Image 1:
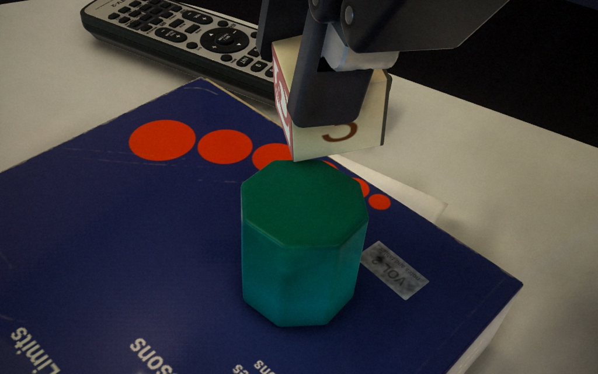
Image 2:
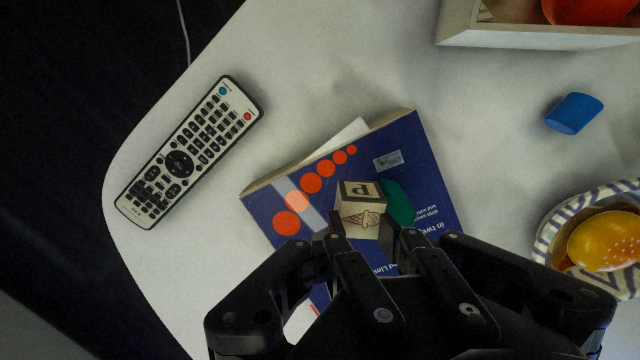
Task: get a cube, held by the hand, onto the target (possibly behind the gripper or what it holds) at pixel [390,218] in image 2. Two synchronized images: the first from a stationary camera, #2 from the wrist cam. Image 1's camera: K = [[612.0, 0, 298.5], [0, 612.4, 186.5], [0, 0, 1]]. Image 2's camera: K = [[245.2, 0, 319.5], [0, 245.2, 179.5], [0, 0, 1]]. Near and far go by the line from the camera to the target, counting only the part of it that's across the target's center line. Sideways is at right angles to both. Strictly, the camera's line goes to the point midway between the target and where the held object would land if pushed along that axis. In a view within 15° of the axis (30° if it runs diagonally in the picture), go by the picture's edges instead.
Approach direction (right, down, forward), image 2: [0.05, -0.35, 0.94]
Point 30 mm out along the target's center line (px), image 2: [400, 240]
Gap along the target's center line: 3.0 mm
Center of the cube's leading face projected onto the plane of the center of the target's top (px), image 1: [327, 132]
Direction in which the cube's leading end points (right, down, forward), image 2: [-0.02, -0.45, 0.89]
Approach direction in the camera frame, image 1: [-0.06, 0.73, 0.68]
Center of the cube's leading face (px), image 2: [354, 197]
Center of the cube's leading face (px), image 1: [327, 125]
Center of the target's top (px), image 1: [303, 199]
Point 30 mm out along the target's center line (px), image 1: [310, 120]
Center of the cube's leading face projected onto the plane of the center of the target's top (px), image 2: [354, 196]
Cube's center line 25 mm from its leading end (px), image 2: [360, 217]

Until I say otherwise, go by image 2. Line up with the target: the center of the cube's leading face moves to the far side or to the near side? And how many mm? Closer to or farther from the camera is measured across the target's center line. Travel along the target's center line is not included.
Far side, 27.8 mm

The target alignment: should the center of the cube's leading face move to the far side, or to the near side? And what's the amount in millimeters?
Far side, 27.8 mm

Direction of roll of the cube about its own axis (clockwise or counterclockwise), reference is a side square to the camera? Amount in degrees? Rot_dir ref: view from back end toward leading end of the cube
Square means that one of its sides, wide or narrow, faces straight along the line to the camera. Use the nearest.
Clockwise, 22°

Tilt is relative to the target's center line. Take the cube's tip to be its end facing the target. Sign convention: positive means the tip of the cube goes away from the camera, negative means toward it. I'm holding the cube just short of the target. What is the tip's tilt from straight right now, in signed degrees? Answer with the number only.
-8

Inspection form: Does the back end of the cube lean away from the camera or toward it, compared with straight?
The back end leans 8° away from the camera.

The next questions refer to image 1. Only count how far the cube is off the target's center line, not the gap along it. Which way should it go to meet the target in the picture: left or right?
Left

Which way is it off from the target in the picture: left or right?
Right

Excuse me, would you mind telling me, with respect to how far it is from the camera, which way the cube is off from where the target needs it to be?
Too far from the camera

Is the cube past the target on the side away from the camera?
Yes
